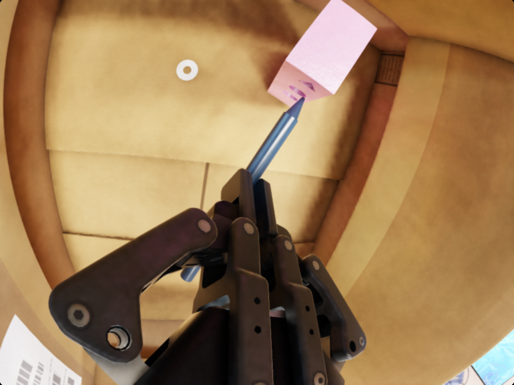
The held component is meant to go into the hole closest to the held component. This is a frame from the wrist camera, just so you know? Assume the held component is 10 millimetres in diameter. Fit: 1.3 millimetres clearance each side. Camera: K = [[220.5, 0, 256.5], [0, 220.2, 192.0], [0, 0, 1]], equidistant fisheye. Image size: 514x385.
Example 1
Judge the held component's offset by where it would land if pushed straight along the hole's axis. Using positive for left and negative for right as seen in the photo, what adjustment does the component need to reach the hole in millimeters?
+5 mm
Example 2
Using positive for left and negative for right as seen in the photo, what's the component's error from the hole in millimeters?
-5 mm
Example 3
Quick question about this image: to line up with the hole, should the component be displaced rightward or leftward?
It should be displaced leftward.
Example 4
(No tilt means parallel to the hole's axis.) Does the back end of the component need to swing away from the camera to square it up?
Yes
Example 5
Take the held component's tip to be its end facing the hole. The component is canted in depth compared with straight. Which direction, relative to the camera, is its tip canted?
Away from the camera
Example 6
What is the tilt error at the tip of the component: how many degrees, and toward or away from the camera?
5.0° away from the camera
